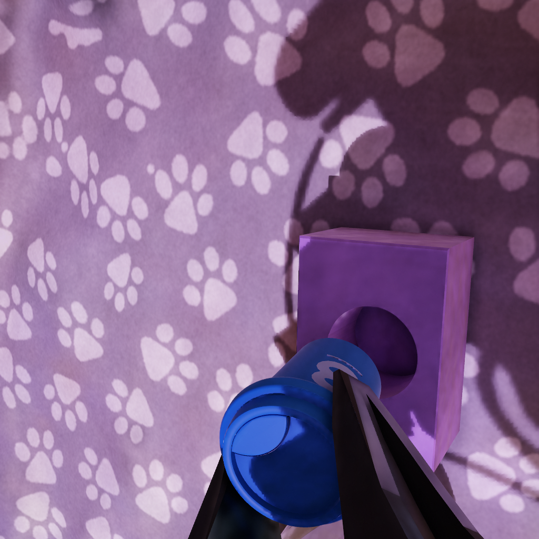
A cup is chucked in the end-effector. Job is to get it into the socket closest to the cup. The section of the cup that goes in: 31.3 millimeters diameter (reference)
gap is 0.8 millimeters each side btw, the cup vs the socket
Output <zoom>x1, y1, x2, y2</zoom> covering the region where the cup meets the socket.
<zoom>209, 190, 539, 520</zoom>
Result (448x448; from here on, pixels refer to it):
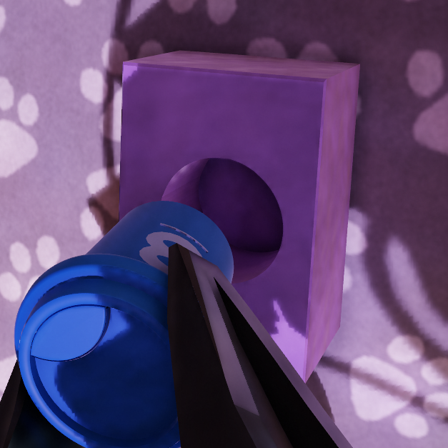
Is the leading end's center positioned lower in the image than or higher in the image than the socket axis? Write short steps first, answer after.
Leading end at (172, 255), socket at (219, 220)
Gap along the axis ≈ 32.5 mm
Pushed straight in, it lands at (225, 217)
Its miss has a component of 4.6 px up in the image
Scale that way ≈ 3.82 px/mm
Offset = 4.6 / 3.82 = 1.2 mm
Final answer: Higher
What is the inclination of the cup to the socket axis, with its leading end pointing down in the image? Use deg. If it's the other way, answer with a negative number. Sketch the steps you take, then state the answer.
Leading end at (172, 255)
30 mm back along its center line: (130, 330)
If it were straight, that would be at (107, 303)
The difference has a component of 23.3 px down in the image
At about 5.1 px/mm, that's 23.3 / 5.1 = 4.6 mm
Its back end leans asin(4.6 / 30) = 9° that way, so its leading end points up in the image
Final answer: -9
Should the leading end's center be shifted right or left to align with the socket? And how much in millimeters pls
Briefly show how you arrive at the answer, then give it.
Leading end at (172, 255), socket at (219, 220)
Gap along the axis ≈ 32.5 mm
Pushed straight in, it lands at (225, 217)
Its miss has a component of 6.2 px right
Scale that way ≈ 3.81 px/mm
Offset = 6.2 / 3.81 = 1.6 mm
Final answer: 1.6 mm left
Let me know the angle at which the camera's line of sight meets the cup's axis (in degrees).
32
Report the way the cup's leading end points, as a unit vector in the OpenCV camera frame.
[0.36, -0.30, 0.88]
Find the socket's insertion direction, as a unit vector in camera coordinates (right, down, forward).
[0.50, -0.14, 0.85]
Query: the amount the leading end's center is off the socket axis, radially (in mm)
2.0
